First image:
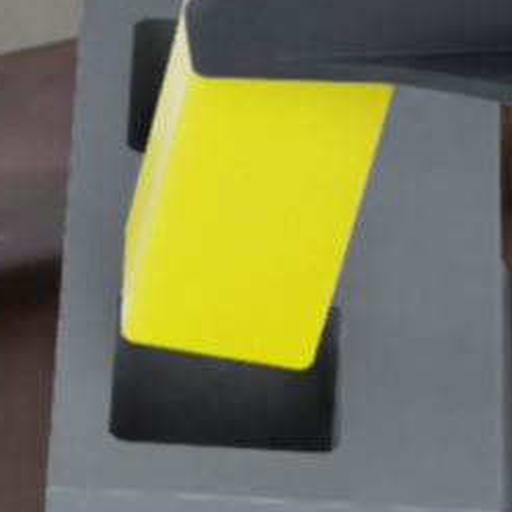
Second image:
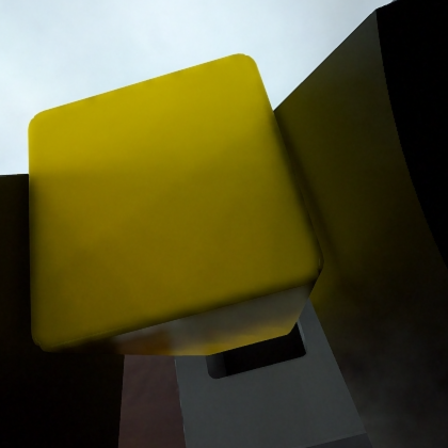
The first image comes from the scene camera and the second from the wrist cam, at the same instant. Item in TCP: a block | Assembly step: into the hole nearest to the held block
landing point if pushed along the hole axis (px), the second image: (244, 310)
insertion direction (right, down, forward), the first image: [-0.06, 0.74, 0.67]
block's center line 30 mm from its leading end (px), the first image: (259, 133)
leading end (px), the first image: (217, 297)
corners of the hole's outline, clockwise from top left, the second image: (192, 283), (280, 259), (310, 354), (209, 381)
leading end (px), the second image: (236, 298)
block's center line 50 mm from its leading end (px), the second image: (208, 254)

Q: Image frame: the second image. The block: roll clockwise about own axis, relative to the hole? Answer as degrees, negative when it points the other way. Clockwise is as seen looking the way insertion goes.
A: 0

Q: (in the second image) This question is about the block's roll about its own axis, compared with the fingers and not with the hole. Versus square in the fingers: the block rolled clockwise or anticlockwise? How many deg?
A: anticlockwise, 1 degree
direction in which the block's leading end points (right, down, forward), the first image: [-0.20, 0.75, 0.63]
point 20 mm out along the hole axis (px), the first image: (234, 266)
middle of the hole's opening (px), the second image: (247, 316)
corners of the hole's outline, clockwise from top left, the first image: (117, 290), (343, 303), (340, 454), (107, 440)

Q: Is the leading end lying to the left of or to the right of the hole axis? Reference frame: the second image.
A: left

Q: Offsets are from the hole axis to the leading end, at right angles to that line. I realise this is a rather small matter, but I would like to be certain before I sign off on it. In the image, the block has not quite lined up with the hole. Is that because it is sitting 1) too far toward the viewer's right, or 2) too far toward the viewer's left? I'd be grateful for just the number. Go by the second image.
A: 2

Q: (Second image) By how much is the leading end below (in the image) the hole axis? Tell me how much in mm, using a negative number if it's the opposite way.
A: -1.9

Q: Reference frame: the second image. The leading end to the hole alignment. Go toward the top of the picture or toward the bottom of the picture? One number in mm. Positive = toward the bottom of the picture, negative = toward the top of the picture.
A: 1.9
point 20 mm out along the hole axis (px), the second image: (236, 299)

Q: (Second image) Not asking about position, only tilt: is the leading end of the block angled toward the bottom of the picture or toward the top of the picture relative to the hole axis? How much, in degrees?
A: up, 8 degrees

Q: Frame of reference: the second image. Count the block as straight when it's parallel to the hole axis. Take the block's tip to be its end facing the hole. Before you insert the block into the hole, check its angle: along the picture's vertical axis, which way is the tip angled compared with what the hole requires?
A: Up
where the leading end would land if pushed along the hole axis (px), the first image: (212, 372)
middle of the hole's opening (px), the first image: (227, 371)

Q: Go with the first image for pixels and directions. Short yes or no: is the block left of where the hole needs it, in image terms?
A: Yes

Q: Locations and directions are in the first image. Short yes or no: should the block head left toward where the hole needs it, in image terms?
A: No
